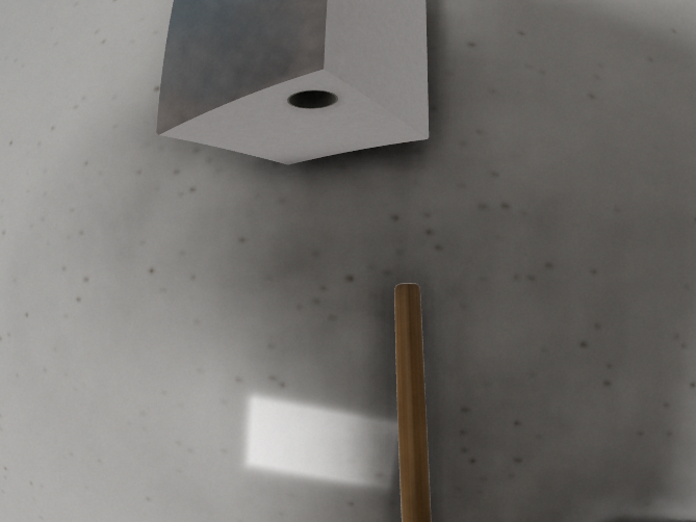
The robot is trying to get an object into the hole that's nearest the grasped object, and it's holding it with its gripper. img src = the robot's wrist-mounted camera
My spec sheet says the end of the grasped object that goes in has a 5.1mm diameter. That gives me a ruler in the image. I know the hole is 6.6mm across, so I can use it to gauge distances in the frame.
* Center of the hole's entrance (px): [312, 99]
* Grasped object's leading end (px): [407, 283]
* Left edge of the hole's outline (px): [289, 101]
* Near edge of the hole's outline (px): [310, 90]
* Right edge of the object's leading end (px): [420, 282]
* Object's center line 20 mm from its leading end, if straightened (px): [410, 402]
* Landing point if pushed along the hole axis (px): [404, 121]

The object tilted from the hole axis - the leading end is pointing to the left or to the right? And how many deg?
Left, 1 deg

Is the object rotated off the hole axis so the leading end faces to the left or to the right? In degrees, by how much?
Left, 1 deg

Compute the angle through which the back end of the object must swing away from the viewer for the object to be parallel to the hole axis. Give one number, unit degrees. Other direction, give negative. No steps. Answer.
-2

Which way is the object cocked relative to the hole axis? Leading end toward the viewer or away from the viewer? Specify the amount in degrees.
Toward, 2 deg

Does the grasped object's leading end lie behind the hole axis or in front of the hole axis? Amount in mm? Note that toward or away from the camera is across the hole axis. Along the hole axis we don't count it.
Behind, 10.5 mm

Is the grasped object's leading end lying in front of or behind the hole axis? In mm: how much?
Behind, 10.5 mm
